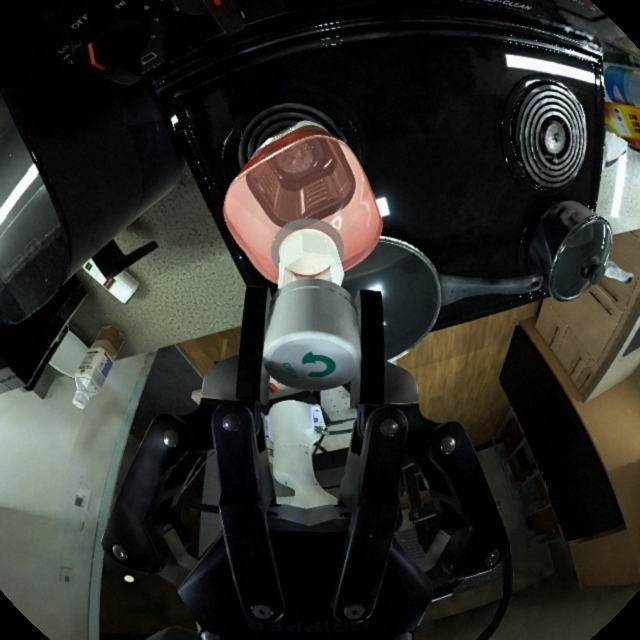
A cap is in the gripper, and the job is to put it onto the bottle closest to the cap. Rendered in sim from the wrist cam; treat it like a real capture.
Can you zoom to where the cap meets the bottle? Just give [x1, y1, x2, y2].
[190, 200, 390, 400]
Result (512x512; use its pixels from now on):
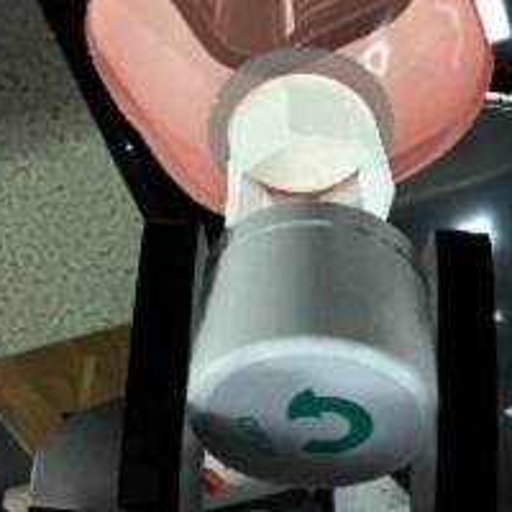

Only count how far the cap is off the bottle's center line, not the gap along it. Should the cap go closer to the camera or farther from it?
Closer

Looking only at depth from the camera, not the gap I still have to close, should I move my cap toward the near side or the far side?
Toward the near side.

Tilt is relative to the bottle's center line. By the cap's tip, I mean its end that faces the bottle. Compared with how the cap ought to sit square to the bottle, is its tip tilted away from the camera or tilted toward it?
Toward it

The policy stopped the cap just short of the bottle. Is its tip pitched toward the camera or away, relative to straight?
Its tip is pitched toward the camera.

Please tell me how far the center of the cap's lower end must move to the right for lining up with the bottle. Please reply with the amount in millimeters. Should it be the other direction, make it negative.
0
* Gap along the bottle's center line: 15 mm
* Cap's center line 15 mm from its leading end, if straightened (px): [322, 369]
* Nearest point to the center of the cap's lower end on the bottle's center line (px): [316, 268]
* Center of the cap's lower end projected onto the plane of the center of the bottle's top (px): [309, 229]
